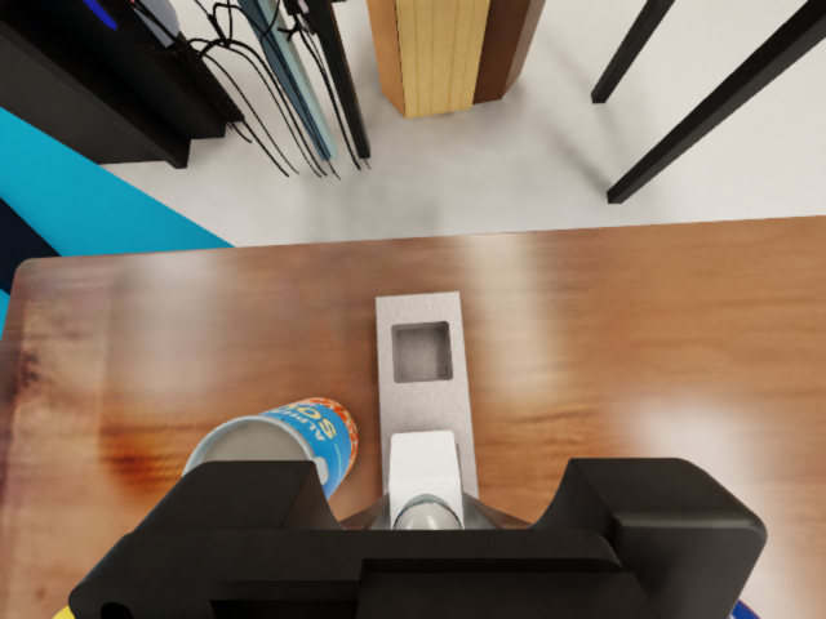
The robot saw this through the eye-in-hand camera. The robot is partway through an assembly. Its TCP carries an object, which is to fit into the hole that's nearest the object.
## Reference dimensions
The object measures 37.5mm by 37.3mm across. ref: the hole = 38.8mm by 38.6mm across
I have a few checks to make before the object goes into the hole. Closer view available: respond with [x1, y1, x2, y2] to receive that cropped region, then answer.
[310, 330, 510, 530]
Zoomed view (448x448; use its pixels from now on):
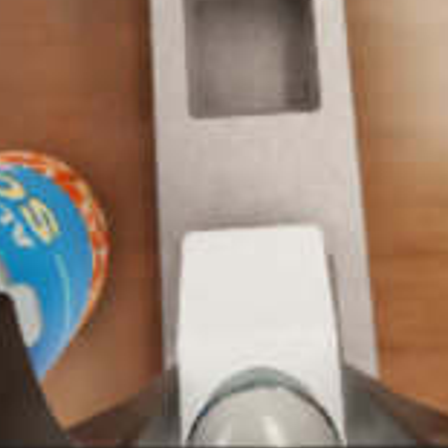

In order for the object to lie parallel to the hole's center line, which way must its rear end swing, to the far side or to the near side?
Near side

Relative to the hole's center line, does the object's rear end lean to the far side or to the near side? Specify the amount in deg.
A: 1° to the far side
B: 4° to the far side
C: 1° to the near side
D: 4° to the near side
B

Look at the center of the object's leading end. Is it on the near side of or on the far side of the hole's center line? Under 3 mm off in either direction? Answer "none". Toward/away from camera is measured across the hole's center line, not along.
Near side

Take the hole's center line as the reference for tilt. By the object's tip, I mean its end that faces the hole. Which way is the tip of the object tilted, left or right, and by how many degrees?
Left, 2 degrees

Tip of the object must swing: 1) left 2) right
2

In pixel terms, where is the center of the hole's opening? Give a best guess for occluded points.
[269, 329]

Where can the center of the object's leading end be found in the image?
[256, 298]

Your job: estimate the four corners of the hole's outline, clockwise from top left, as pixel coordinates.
[194, 257], [334, 250], [347, 405], [202, 411]

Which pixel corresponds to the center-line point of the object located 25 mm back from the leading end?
[258, 344]

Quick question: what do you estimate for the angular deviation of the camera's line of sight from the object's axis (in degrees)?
22

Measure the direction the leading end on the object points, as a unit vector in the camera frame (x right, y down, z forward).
[0.02, 0.11, 0.99]

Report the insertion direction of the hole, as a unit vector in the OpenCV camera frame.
[0.05, 0.18, 0.98]

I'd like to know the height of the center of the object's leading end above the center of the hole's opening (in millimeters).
3.2

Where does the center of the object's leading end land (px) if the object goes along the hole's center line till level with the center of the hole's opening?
[256, 294]

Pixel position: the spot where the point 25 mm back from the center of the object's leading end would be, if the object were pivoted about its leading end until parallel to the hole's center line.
[254, 336]
